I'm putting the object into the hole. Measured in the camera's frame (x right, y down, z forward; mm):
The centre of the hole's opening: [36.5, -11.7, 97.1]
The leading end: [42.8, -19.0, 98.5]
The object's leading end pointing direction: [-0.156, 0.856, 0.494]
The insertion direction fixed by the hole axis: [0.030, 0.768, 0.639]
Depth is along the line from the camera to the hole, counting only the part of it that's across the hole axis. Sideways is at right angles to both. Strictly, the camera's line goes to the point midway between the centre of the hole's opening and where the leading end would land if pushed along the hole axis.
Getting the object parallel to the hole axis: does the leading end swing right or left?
Right
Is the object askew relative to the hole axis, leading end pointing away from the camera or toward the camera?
Toward
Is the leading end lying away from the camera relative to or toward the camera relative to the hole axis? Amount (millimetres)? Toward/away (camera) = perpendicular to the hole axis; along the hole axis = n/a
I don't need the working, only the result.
7.9 mm away
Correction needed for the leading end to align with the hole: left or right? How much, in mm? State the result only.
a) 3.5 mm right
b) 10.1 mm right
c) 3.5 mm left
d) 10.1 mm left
c
